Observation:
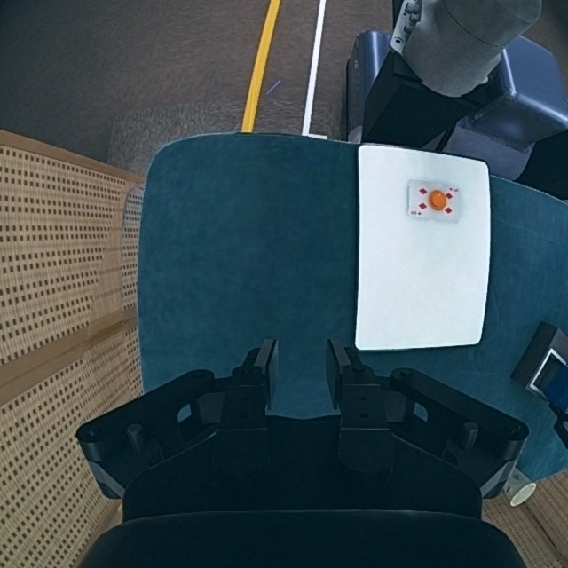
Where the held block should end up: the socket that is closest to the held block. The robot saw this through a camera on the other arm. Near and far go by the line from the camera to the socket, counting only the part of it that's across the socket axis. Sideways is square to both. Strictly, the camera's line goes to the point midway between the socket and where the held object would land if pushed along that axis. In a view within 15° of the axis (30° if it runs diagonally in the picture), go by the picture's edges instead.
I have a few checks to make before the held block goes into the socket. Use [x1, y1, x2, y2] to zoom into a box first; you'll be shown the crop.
[468, 340, 568, 440]
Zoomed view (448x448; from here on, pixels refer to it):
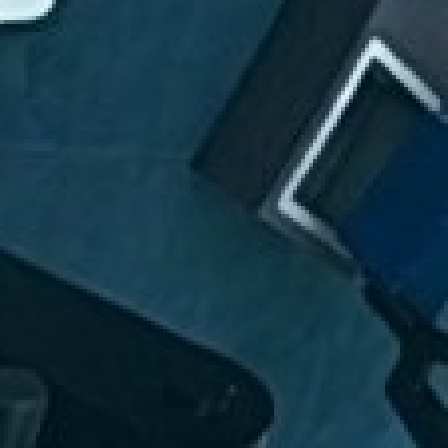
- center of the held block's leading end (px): (394, 175)
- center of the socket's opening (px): (364, 153)
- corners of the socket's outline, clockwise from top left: (372, 54), (431, 110), (353, 245), (289, 198)
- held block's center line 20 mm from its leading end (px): (425, 204)
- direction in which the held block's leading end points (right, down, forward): [-0.20, -0.42, 0.88]
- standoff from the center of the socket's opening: 21 mm
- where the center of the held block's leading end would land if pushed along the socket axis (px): (363, 156)
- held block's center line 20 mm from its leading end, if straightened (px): (425, 194)
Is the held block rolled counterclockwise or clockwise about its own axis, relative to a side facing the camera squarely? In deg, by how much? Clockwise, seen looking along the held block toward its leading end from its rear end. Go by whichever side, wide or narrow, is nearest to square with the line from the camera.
6° counterclockwise
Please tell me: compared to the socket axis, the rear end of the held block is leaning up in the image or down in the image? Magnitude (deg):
9° down
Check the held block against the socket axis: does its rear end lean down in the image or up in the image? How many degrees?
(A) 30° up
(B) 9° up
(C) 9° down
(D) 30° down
C
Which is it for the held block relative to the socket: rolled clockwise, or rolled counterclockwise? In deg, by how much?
6° counterclockwise
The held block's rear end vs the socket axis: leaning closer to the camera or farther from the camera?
farther
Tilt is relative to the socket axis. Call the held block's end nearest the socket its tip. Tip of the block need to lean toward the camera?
No
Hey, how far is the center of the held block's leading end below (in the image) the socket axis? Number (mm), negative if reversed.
1
